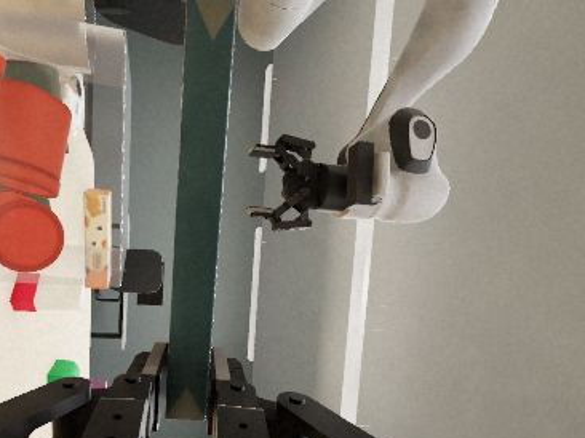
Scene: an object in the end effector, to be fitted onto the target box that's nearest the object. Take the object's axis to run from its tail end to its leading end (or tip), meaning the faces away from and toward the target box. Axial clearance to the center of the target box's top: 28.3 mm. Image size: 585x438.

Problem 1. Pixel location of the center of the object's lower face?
(185, 229)

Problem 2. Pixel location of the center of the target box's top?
(127, 174)

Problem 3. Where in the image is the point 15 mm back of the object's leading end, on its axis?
(216, 232)

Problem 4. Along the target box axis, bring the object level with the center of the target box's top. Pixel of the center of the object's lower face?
(125, 225)

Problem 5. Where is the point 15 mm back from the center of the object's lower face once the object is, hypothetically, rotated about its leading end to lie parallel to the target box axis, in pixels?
(215, 232)

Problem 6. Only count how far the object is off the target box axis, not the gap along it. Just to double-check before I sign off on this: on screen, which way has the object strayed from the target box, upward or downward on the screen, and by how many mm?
Downward, 22.7 mm

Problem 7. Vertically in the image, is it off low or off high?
Low

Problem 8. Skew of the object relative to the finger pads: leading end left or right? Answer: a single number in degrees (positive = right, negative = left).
-88.2

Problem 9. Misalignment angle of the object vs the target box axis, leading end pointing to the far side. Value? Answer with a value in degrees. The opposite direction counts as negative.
12.2

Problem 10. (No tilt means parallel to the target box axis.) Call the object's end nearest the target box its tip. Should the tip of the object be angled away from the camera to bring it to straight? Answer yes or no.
no

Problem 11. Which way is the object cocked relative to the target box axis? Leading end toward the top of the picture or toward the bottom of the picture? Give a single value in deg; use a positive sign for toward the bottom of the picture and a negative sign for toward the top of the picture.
1.1

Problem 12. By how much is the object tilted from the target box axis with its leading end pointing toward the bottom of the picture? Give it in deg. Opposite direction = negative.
1.1

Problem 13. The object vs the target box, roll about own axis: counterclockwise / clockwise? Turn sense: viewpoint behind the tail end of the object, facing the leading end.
clockwise
